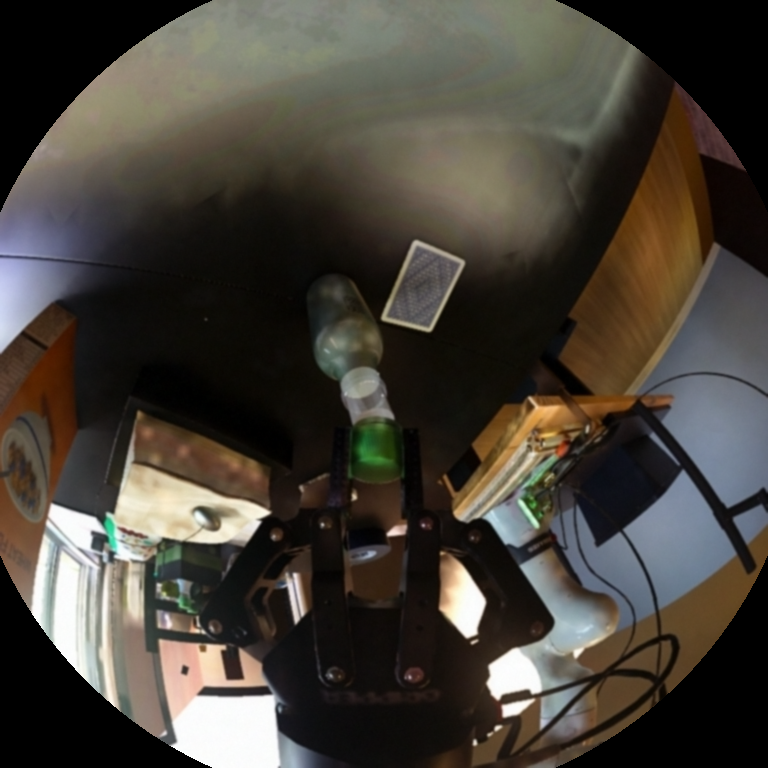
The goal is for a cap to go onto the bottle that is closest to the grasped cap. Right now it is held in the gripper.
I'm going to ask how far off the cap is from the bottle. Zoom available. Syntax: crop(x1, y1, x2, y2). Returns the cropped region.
crop(330, 390, 430, 490)
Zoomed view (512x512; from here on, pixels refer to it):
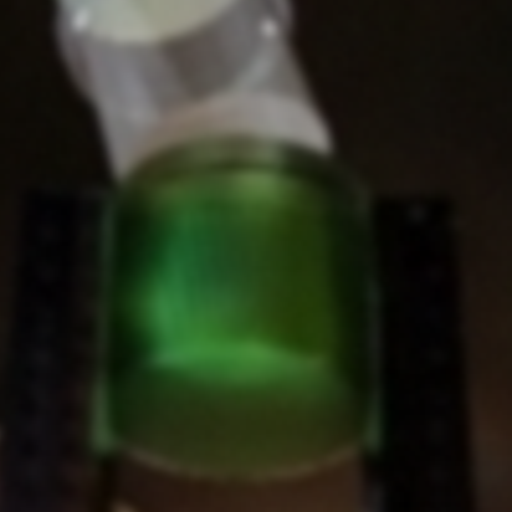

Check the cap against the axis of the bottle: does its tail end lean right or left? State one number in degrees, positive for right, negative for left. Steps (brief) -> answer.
Leading end at (241, 213)
20 mm back along its center line: (238, 397)
If it were straight, that would be at (301, 381)
The difference has a component of 65.5 px left
At about 11.44 px/mm, that's 65.5 / 11.44 = 5.7 mm
Its tail end leans asin(5.7 / 20) = 17° that way, so its leading end points right
So: -17

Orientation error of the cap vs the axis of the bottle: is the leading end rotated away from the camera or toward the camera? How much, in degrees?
toward, 1 deg
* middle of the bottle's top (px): (227, 171)
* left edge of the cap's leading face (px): (115, 226)
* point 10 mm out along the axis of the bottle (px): (254, 249)
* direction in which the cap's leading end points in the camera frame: [0.00, -0.71, 0.70]
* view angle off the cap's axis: 55 deg
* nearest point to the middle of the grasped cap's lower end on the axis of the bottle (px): (237, 199)
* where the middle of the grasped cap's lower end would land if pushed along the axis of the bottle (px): (231, 185)
